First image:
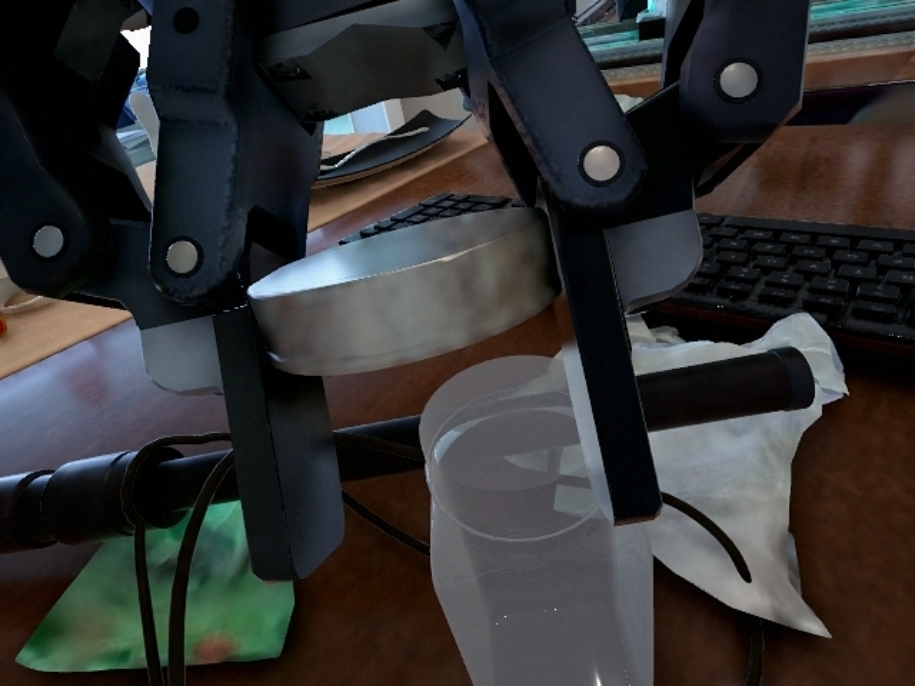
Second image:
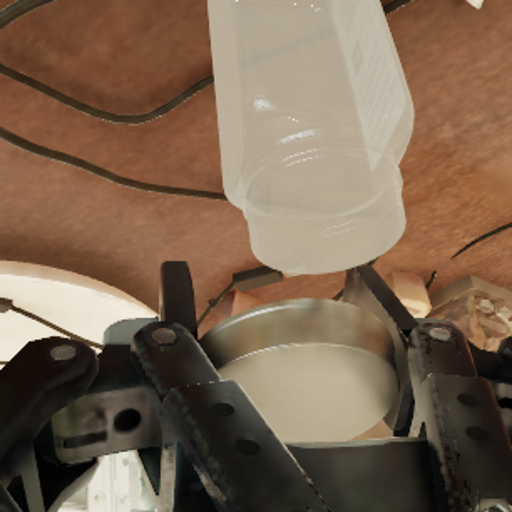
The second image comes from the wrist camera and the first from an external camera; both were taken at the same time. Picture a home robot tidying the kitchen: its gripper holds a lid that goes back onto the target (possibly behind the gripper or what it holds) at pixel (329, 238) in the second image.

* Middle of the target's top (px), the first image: [512, 413]
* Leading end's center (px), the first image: [418, 311]
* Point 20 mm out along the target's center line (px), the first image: [498, 325]
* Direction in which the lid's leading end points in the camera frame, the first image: [0.23, 0.92, 0.32]
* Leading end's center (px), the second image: [290, 365]
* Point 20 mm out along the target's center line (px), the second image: [343, 318]
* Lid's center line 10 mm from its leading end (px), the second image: [295, 404]
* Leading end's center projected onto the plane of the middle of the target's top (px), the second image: [275, 250]
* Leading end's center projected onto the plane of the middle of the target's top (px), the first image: [452, 442]
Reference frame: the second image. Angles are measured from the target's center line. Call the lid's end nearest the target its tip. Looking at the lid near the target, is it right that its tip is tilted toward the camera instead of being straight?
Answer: No
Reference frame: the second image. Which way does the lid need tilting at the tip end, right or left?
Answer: Right
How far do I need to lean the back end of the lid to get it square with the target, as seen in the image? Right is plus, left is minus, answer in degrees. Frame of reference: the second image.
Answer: -2°
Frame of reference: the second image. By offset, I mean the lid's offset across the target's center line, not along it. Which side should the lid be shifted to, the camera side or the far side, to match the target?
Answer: The camera side, 1.5 mm.
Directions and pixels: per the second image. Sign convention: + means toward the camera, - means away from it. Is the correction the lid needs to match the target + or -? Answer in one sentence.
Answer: The correction is +.
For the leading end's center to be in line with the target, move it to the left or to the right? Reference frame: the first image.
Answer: Right
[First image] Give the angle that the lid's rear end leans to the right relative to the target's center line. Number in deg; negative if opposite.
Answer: -2
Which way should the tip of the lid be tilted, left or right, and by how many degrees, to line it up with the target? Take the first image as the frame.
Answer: Left, 2 degrees
